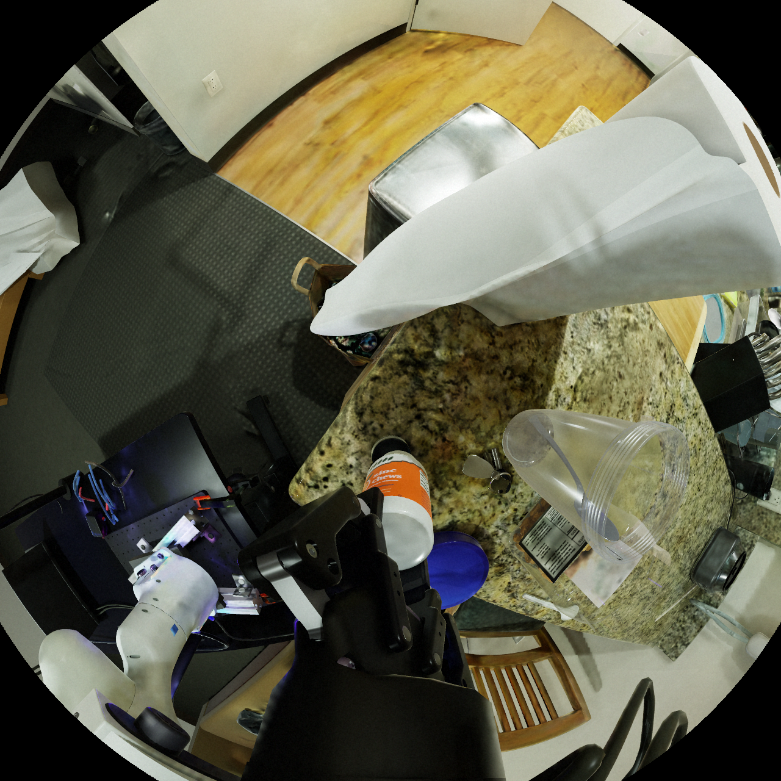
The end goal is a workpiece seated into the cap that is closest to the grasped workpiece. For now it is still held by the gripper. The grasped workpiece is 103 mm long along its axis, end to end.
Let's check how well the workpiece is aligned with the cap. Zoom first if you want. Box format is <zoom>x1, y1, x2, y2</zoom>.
<zoom>330, 420, 520, 610</zoom>
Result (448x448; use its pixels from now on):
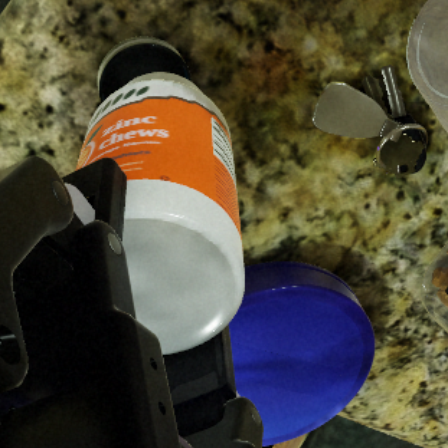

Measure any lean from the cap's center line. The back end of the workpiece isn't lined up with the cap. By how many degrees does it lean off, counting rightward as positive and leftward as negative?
-11°

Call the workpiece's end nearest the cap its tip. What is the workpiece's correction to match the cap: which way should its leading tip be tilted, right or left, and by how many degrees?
Left, 11 degrees

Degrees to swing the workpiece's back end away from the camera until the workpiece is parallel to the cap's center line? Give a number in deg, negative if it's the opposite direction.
-2
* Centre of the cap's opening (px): (145, 88)
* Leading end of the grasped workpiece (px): (160, 117)
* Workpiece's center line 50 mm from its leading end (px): (154, 185)
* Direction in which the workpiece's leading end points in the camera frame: [0.06, -0.20, 0.98]
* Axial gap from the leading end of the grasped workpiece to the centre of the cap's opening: 36.6 mm
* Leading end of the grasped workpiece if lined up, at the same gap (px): (156, 118)
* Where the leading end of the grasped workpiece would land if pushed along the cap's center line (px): (149, 87)
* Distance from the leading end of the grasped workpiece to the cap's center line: 1.6 mm
